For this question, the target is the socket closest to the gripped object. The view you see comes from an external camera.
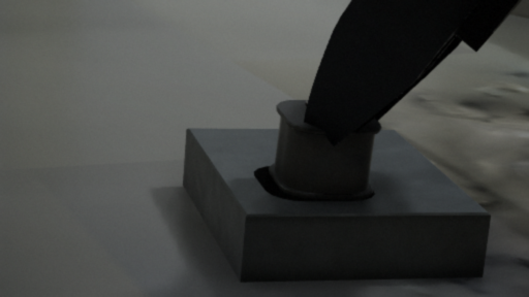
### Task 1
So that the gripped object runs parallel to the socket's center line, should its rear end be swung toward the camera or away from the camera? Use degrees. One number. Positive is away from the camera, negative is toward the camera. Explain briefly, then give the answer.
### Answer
If it were straight, the gripped object would be seen about 72° from end-on
It's seen about 70° from end-on
Its rear end leans 72 - 70 = 2° toward the camera, so its leading end points away from the camera
Answer: 2
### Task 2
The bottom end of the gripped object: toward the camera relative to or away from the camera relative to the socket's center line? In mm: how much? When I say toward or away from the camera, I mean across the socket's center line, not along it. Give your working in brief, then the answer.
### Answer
Leading end at (319, 182), socket at (313, 182)
Gap along the axis ≈ 1.2 mm
Pushed straight in, it lands at (319, 186)
Its miss has a component of 2.6 px toward the camera
Scale that way ≈ 1.09 px/mm
Offset = 2.6 / 1.09 = 2.4 mm
Answer: toward, 2.4 mm
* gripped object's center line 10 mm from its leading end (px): (324, 148)
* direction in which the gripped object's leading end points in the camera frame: [-0.11, 0.94, 0.32]
